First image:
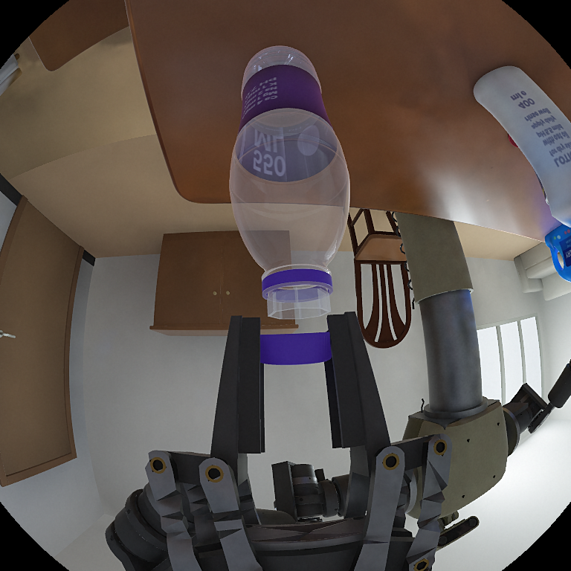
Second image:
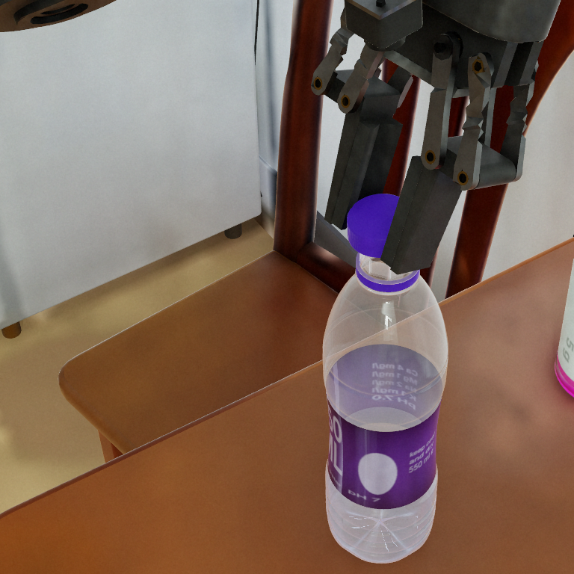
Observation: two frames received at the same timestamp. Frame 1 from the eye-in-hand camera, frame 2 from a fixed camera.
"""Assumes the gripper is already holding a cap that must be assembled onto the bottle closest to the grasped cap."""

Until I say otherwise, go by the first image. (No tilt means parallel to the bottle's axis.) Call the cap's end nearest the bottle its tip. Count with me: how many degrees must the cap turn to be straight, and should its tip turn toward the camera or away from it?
5.9 degrees, away from the camera.
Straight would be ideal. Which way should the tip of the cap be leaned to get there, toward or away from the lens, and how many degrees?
Away from the lens, 5.9°
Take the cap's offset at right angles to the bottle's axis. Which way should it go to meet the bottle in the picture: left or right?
Right
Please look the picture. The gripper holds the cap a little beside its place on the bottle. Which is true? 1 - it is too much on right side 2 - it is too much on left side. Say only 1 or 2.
2
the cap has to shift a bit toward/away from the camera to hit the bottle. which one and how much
toward, 2 mm
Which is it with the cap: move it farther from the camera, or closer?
Move it closer to the camera, 2 mm.
